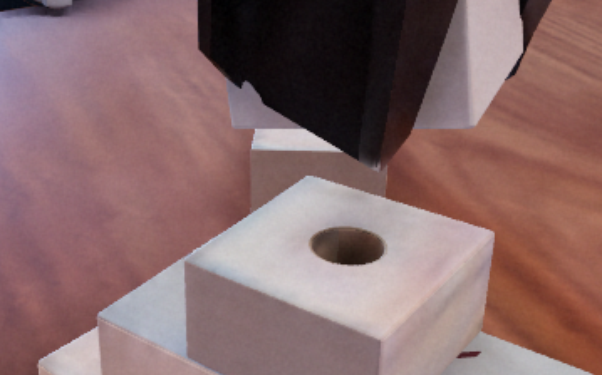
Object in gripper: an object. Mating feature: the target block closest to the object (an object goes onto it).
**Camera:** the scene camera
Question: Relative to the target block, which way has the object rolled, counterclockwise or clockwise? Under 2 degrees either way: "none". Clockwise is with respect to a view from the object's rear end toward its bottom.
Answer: Counterclockwise
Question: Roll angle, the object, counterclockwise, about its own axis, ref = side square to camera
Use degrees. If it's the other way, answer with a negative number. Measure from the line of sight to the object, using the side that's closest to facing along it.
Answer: -18
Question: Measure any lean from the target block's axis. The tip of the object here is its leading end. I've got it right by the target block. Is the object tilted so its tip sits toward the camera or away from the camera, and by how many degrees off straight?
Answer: Tip toward the camera, 5°
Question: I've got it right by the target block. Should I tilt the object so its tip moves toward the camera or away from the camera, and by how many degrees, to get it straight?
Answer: Tip away from the camera, 5°
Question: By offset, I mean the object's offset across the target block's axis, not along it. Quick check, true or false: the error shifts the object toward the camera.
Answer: False
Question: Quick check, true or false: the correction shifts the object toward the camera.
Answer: True
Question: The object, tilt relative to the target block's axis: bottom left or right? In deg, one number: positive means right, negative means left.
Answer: 9
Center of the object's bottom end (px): (382, 90)
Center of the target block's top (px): (340, 244)
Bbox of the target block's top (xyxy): [180, 173, 498, 340]
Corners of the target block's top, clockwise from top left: (180, 258), (308, 173), (498, 230), (383, 340)
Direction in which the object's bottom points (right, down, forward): [0.18, 0.92, 0.34]
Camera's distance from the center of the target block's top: 13.2 cm
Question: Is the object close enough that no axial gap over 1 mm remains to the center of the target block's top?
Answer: No
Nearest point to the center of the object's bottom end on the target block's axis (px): (347, 116)
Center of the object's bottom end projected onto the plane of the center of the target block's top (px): (373, 213)
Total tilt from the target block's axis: 10 degrees
